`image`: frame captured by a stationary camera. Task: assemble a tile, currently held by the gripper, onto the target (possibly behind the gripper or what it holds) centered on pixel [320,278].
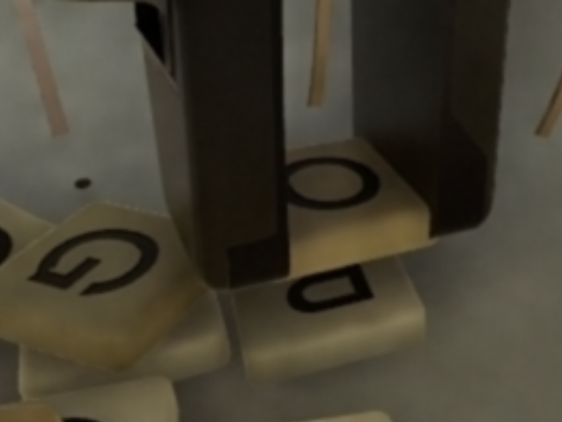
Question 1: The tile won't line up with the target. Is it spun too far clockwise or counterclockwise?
It's spun 8° too far counterclockwise.
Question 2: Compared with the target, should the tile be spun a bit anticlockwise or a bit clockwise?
clockwise
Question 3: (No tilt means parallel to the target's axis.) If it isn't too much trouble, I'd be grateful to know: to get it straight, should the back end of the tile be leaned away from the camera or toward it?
Toward
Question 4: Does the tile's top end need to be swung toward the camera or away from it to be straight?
The top end needs to be swung toward the camera.
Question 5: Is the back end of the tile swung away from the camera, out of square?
Yes
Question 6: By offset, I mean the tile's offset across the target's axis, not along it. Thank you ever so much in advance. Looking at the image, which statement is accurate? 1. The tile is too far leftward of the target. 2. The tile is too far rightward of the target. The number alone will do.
2
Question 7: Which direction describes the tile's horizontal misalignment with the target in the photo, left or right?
Right
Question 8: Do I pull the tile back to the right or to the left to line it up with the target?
left
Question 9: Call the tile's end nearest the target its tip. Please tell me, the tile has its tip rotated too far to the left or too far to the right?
Too far to the left.
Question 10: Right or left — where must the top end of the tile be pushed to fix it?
It must be pushed to the left.
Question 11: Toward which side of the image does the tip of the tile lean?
Left
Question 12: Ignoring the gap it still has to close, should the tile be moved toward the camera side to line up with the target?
Yes
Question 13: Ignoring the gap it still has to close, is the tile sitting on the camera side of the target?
No
